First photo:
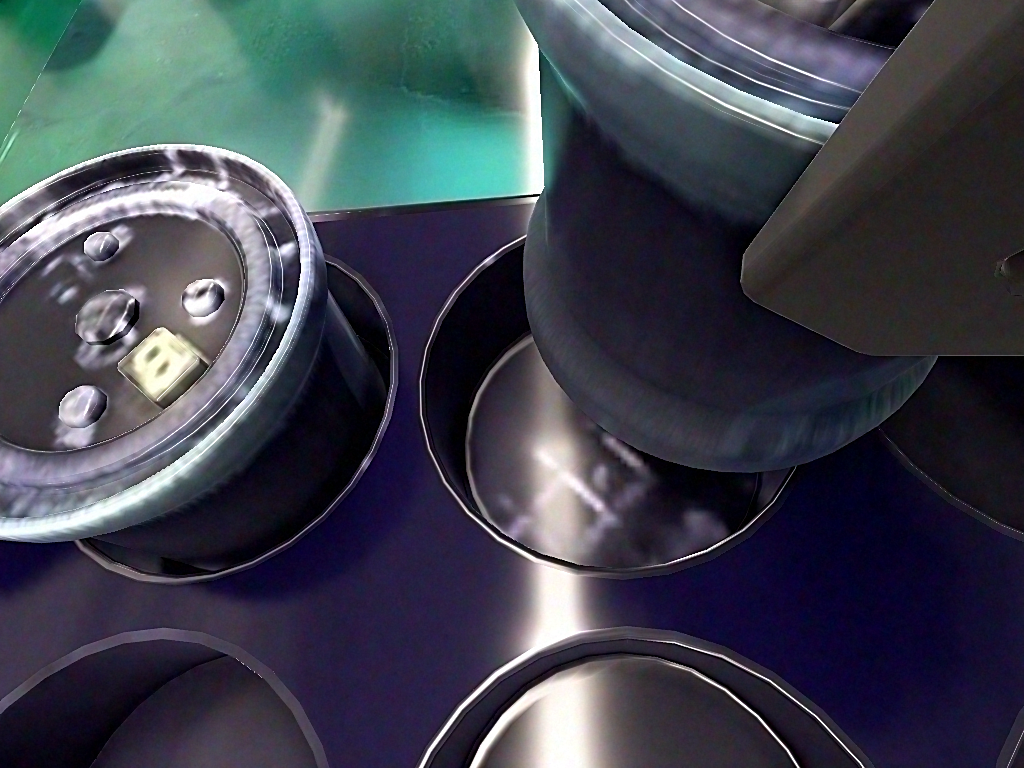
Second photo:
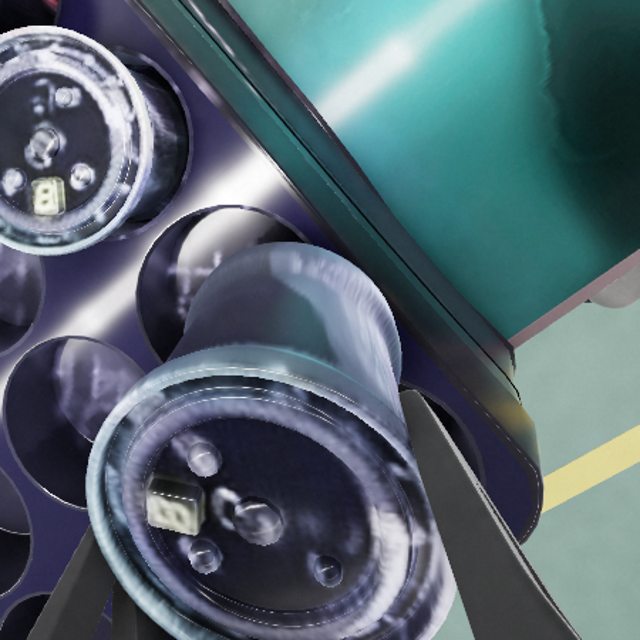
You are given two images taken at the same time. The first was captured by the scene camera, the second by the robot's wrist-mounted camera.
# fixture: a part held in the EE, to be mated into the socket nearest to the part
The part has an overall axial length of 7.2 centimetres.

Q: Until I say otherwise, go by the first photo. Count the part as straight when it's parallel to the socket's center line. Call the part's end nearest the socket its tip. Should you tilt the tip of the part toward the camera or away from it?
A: toward
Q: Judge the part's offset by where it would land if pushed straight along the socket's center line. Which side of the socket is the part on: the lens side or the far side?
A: the far side
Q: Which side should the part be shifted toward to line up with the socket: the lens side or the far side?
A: the lens side
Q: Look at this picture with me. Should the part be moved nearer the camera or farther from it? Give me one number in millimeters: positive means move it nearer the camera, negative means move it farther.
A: +17 mm
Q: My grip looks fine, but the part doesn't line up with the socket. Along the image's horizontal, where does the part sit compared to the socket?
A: To the right of it.
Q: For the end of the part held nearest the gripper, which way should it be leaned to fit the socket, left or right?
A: left
